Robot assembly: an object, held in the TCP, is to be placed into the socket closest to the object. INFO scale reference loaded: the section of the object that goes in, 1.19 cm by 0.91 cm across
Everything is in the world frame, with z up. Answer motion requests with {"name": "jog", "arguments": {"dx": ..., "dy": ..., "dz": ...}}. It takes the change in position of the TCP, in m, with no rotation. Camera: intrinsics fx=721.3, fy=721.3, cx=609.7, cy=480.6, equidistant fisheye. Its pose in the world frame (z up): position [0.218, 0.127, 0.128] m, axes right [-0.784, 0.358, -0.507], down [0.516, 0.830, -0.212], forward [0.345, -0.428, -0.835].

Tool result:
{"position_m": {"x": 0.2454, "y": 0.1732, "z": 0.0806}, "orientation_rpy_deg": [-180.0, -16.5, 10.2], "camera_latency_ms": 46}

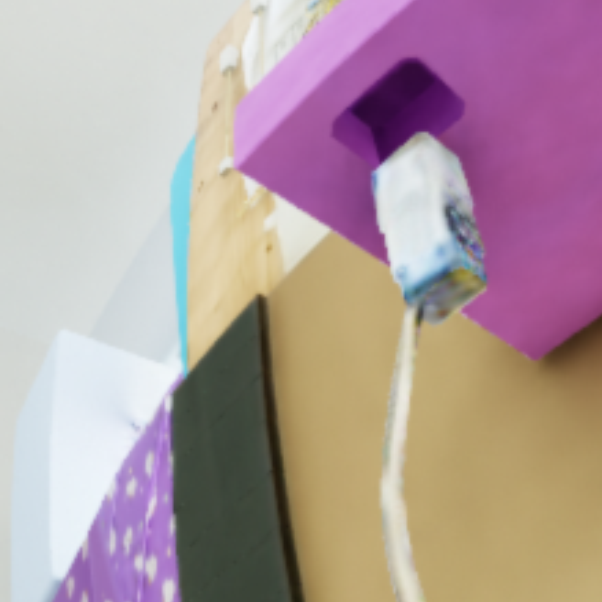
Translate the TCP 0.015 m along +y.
{"name": "jog", "arguments": {"dx": 0.0000, "dy": 0.0150, "dz": 0.0000}}

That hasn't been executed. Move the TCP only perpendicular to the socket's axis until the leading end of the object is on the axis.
{"name": "jog", "arguments": {"dx": -0.0029, "dy": 0.0000, "dz": 0.0049}}
